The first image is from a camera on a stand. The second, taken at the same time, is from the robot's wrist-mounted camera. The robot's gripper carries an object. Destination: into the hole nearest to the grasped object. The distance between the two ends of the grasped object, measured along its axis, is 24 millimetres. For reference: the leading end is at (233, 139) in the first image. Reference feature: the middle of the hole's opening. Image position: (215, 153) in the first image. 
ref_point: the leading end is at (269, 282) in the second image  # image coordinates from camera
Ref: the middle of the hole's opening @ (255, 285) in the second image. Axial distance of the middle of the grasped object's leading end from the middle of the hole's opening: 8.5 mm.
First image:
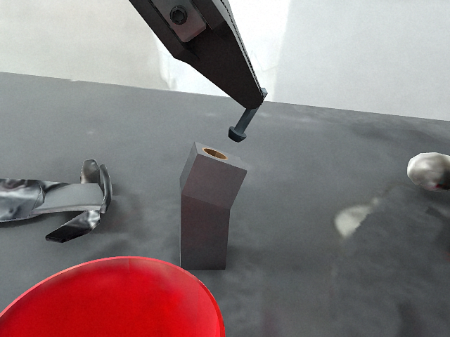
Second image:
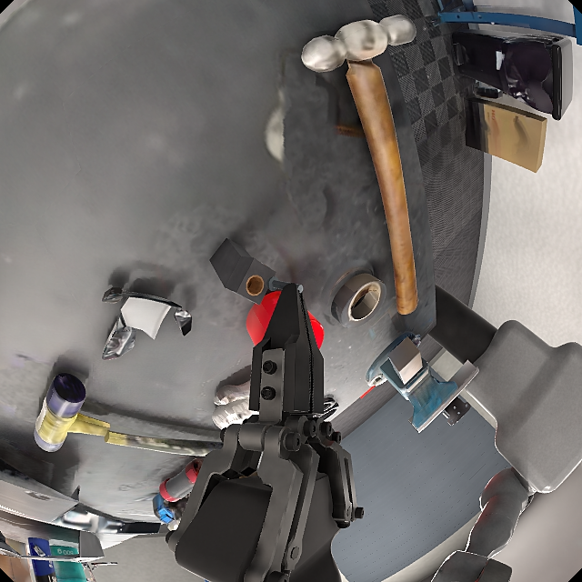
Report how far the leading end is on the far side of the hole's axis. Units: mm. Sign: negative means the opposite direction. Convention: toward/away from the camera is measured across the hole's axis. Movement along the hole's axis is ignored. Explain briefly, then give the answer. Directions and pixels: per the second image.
The second image: leading end at (269, 282), hole at (255, 285)
The first image: leading end at (233, 139), hole at (215, 153)
Let g be the gap along the axis, d the offset away from the second image's camera, and s the offset downward in the second image
s ≈ -3.4 mm
In the second image it looks 6.7 mm out along the axis: 0.46 g + 0.89 d + 0.02 s = 6.7
In the first image it looks 7.9 mm out along the axis: 0.97 g - 0.22 d - 0.11 s = 7.9
Solving: g = 8.5 mm, d = 3.2 mm
Answer: 3.2
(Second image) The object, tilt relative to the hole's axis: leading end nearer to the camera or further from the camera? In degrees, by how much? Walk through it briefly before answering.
Leading end at (269, 282)
20 mm back along its center line: (296, 288)
If it were straight, that would be at (290, 288)
The difference has a component of 6.6 px further from the camera
At about 1.73 px/mm, that's 6.6 / 1.73 = 3.8 mm
Its rear end leans asin(3.8 / 20) = 11° that way, so its leading end points nearer to the camera
Answer: 11° nearer
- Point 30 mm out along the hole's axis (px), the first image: (244, 83)
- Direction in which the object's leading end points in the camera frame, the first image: [-0.48, 0.78, 0.40]
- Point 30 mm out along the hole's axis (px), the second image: (284, 294)
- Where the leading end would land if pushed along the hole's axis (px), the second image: (261, 280)
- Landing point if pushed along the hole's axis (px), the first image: (225, 158)
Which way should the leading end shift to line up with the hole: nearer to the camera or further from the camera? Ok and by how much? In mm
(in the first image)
1.3 mm further
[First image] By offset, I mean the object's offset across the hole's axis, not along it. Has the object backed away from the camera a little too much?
No
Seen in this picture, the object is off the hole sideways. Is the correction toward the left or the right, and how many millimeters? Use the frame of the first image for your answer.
Toward the left, 4.5 mm
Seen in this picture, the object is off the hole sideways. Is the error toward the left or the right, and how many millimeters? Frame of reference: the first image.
Toward the right, 4.5 mm
